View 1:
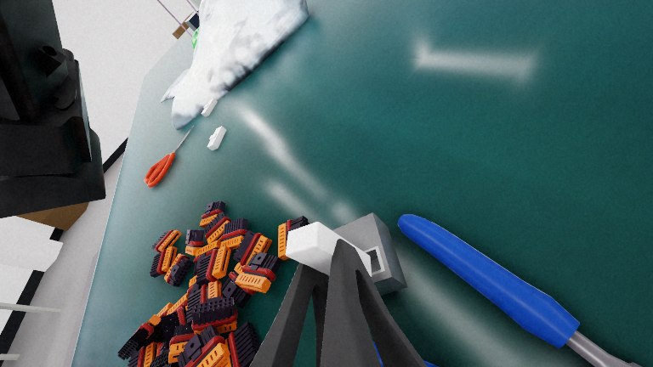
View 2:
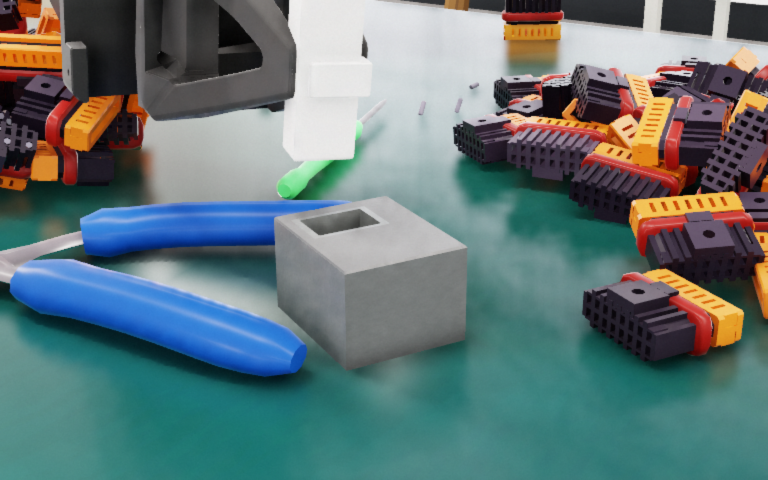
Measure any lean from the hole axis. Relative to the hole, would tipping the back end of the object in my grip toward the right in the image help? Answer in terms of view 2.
No
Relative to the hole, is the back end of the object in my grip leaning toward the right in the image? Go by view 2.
Yes
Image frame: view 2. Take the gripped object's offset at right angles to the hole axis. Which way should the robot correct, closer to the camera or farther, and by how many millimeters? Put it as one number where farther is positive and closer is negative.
-7.3 mm
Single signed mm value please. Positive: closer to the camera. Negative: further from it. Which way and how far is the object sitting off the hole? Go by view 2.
-7.3
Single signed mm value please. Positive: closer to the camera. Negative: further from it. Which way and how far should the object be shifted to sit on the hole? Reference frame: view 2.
7.3
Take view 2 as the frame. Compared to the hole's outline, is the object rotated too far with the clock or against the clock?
with
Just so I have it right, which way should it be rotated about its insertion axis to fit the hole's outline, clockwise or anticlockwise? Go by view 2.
Anticlockwise
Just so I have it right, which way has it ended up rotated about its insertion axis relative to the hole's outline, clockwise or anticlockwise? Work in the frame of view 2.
Clockwise
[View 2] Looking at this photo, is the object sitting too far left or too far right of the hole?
It's sitting too far left.
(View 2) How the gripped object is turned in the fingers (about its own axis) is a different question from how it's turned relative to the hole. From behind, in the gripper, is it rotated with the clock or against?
with
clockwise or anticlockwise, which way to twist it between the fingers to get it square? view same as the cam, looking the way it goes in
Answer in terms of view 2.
anticlockwise
